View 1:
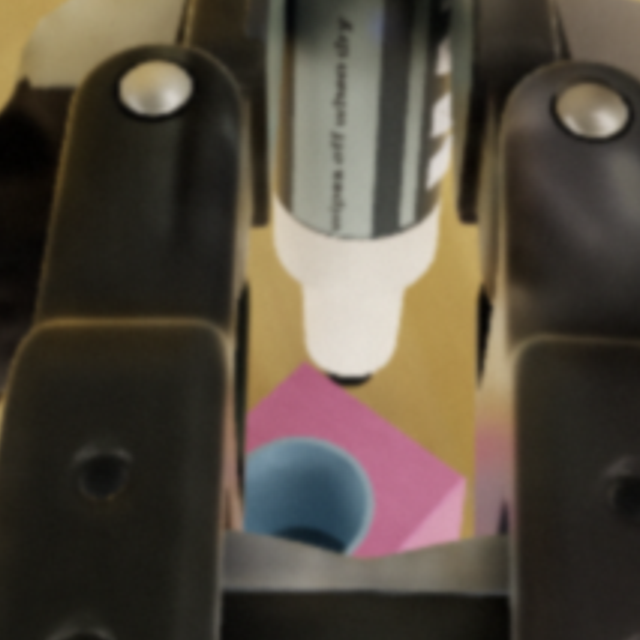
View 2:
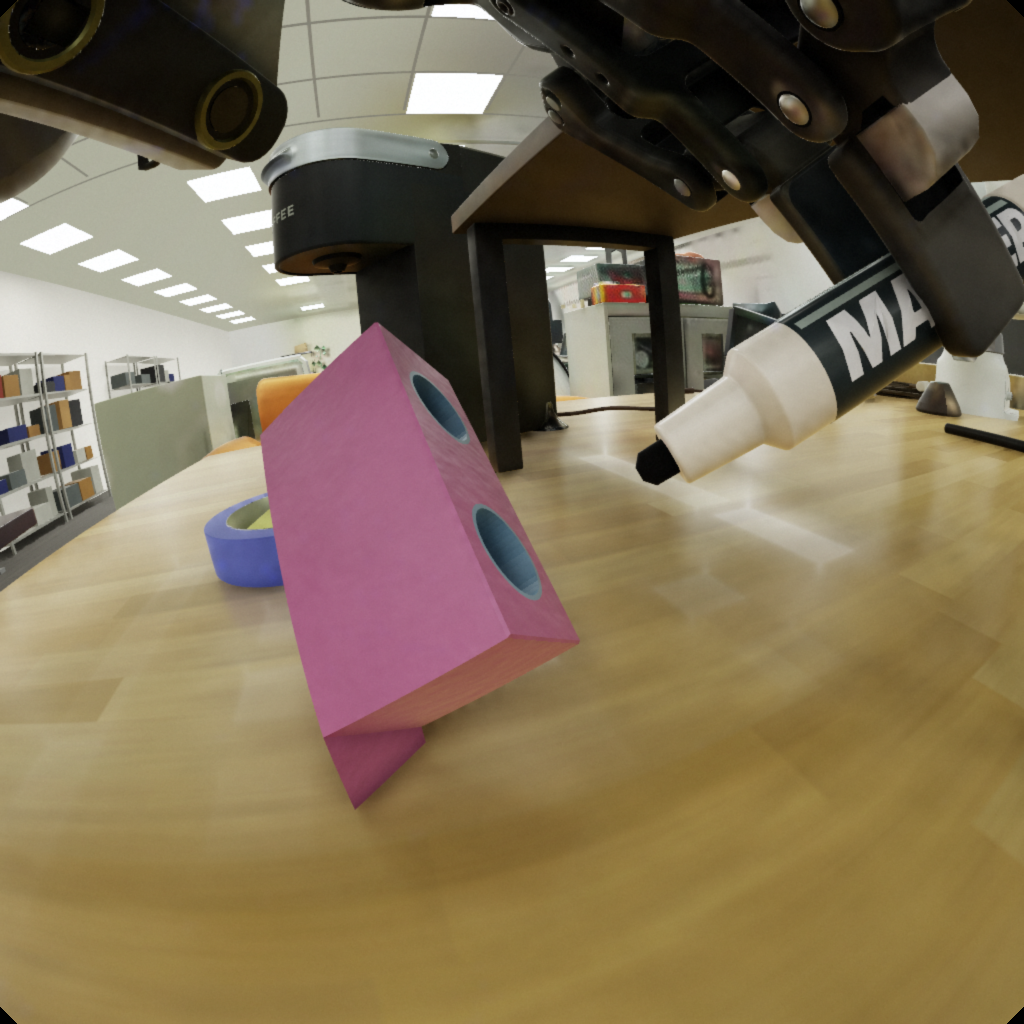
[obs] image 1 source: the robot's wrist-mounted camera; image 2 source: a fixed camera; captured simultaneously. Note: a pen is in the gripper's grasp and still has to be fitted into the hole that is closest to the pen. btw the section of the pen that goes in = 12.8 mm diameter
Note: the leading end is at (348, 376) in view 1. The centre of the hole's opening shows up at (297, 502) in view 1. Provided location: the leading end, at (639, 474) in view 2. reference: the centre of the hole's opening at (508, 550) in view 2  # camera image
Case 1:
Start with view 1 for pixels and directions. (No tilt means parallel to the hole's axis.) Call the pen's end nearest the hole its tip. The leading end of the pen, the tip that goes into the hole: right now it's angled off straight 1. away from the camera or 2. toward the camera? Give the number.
2
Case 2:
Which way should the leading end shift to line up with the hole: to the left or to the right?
Left
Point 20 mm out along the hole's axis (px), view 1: (297, 407)
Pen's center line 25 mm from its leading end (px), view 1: (356, 222)
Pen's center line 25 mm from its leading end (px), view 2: (771, 392)
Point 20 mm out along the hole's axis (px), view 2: (603, 487)
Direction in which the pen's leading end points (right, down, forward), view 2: [-0.82, 0.51, 0.26]
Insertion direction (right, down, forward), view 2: [-0.79, 0.55, 0.26]
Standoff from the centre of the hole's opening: 0.026 m
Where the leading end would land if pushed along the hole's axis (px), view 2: (504, 564)
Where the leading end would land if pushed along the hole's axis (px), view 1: (344, 504)
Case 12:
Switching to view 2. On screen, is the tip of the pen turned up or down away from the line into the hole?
up
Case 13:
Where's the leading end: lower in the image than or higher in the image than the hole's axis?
Lower
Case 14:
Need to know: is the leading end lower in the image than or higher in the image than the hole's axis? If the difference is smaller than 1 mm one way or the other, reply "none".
Lower
